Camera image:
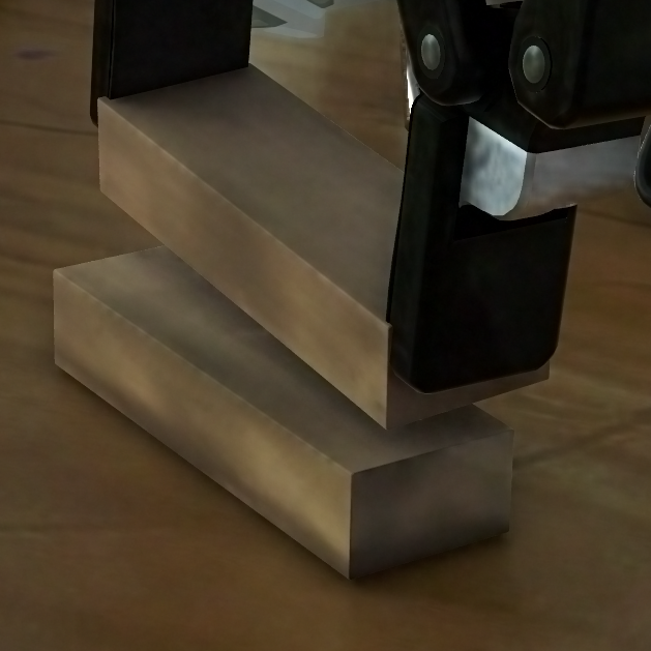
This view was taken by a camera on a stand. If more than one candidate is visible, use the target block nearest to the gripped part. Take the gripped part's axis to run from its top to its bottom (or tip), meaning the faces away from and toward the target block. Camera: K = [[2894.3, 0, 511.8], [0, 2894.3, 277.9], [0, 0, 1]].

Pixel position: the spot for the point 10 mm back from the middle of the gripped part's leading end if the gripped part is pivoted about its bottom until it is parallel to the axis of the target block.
[314, 210]
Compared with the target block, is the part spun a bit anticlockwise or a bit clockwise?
clockwise
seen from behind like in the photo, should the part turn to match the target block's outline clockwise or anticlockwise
anticlockwise
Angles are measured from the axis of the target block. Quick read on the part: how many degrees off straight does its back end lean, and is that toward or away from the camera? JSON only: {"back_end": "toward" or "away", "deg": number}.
{"back_end": "toward", "deg": 6}
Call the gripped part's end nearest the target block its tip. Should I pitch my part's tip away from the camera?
No.
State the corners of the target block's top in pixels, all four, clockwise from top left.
[49, 268], [205, 235], [519, 429], [350, 475]
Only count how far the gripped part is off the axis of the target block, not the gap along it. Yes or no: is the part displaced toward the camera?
No
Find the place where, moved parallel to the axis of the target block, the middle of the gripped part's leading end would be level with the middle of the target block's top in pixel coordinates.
[311, 324]
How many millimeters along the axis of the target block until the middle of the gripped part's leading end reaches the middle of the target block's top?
6.4 mm
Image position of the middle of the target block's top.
[271, 344]
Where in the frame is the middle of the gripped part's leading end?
[312, 280]
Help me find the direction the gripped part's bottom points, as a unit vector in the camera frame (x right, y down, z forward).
[-0.04, 0.88, 0.47]
